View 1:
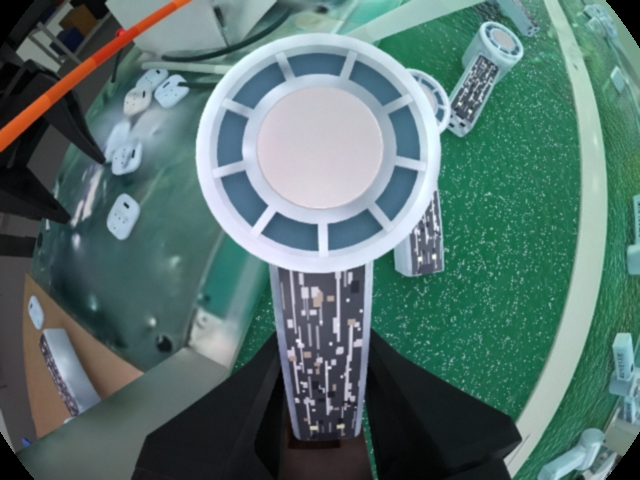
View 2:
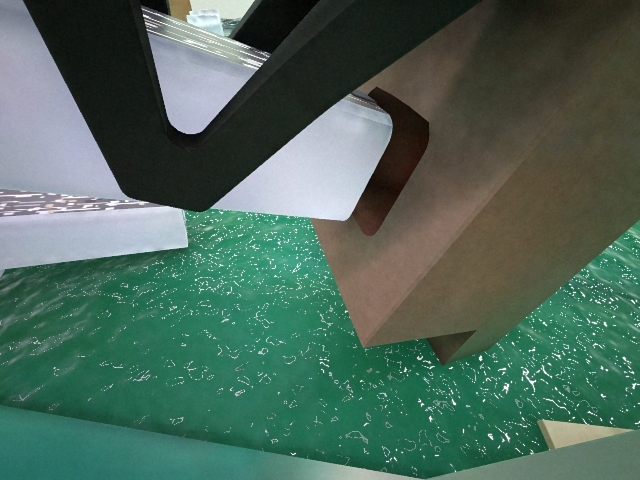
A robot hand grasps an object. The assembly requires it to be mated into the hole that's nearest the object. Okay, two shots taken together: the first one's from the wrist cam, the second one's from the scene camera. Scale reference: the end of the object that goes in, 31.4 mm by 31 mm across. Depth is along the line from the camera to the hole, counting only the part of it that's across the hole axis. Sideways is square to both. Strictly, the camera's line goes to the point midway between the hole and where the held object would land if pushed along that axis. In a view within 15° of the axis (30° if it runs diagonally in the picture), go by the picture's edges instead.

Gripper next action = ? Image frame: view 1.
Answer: Move the object 6.7 mm left and 1.7 mm to the near side. Then push it straight in.
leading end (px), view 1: (326, 416)
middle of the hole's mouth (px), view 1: (312, 423)
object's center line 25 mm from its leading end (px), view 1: (324, 383)
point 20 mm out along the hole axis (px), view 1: (311, 399)
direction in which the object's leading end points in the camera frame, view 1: [0.03, 0.97, 0.24]
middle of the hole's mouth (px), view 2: (370, 161)
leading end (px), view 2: (346, 152)
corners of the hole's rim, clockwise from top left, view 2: (371, 81), (440, 126), (369, 244), (332, 180)
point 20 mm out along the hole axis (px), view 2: (303, 147)
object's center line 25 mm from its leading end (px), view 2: (260, 132)
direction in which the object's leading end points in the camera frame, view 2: [0.89, 0.05, 0.46]
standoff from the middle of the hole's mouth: 4.5 mm
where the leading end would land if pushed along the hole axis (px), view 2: (359, 155)
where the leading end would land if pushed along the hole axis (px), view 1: (326, 421)
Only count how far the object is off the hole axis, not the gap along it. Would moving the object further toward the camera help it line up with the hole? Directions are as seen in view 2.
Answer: Yes
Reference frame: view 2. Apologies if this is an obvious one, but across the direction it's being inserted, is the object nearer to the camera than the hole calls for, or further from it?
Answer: further
